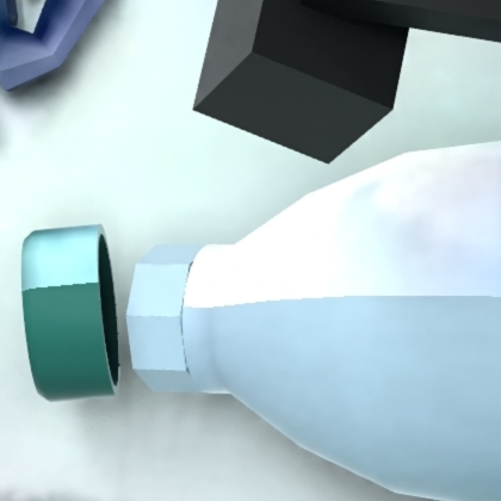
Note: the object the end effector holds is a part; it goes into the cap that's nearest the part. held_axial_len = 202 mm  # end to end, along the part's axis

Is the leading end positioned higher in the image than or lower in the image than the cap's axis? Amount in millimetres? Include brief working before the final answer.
Leading end at (154, 317), cap at (108, 309)
Gap along the axis ≈ 8.4 mm
Pushed straight in, it lands at (112, 321)
Its miss has a component of 11.8 px down in the image
Scale that way ≈ 5.07 px/mm
Offset = 11.8 / 5.07 = 2.3 mm
=> Lower, 2.3 mm

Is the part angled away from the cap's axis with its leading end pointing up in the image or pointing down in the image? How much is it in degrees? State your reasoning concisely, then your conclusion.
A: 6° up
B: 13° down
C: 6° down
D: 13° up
Leading end at (154, 317)
50 mm back along its center line: (397, 323)
If it were straight, that would be at (407, 293)
The difference has a component of 27.8 px down in the image
At about 5.18 px/mm, that's 27.8 / 5.18 = 5.4 mm
Its rear end leans asin(5.4 / 50) = 6° that way, so its leading end points up in the image
=> A

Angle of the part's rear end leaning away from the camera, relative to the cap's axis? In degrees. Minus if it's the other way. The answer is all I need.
-18

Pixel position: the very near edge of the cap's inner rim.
(101, 310)

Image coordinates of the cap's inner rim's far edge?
(115, 309)

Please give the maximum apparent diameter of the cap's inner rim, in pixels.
153 px

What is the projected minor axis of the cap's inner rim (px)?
14 px

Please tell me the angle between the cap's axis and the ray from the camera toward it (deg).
85°

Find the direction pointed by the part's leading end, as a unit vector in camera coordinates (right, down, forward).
[-0.91, -0.03, 0.41]
